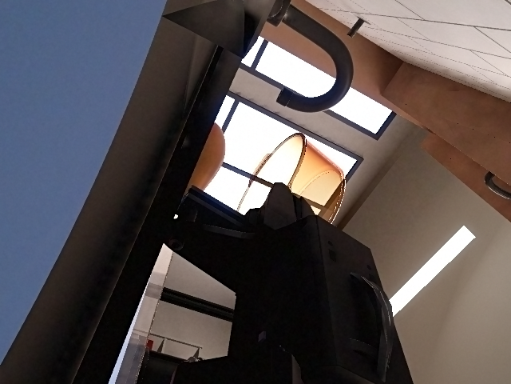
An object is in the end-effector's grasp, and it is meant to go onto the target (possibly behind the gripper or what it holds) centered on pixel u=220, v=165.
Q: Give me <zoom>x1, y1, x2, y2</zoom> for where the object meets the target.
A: <zoom>140, 70, 350, 280</zoom>
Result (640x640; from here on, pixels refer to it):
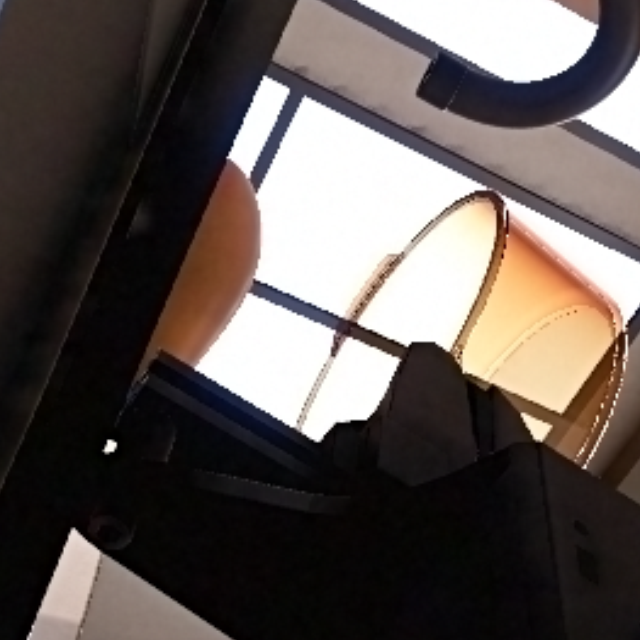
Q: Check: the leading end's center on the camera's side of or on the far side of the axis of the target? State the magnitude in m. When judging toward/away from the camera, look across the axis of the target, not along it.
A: Can't tell exactly from this view: probably between 0.0010 m to the far side and 0.0170 m to the far side. A closer look or another angle would help.
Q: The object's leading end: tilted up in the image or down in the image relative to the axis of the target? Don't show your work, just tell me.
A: Up
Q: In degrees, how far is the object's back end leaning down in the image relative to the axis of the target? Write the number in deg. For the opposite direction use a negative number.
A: +9
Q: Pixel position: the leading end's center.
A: (381,350)
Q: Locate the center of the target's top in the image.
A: (245,291)
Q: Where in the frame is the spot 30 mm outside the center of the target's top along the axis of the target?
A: (375,347)
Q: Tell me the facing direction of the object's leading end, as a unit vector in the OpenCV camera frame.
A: [-0.82, -0.51, -0.25]
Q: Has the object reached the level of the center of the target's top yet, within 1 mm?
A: No
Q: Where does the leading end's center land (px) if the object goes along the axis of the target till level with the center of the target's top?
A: (240,288)
